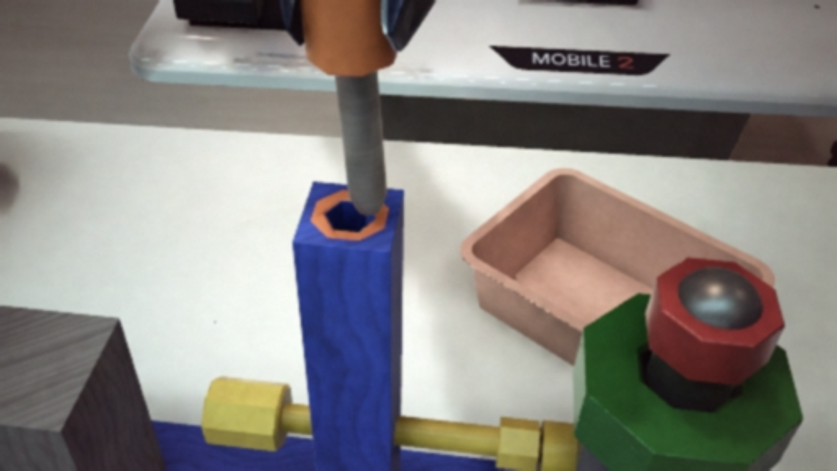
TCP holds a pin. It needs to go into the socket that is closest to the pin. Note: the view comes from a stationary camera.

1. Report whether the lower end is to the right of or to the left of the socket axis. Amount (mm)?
5.2 mm right
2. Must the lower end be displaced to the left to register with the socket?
yes
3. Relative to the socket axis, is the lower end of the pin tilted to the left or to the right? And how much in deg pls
3° right
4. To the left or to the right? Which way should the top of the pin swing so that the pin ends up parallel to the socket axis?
right
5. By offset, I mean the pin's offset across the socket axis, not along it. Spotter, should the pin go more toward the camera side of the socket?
No
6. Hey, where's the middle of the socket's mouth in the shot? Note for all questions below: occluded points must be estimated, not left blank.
[350, 214]
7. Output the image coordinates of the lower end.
[369, 208]
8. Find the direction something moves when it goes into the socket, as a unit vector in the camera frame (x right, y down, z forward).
[-0.02, 0.74, 0.67]
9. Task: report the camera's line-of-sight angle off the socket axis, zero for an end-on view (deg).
50
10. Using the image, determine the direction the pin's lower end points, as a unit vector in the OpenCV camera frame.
[0.04, 0.77, 0.64]
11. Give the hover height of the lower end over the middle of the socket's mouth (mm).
6.0
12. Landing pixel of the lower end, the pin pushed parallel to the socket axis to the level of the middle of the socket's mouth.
[369, 225]
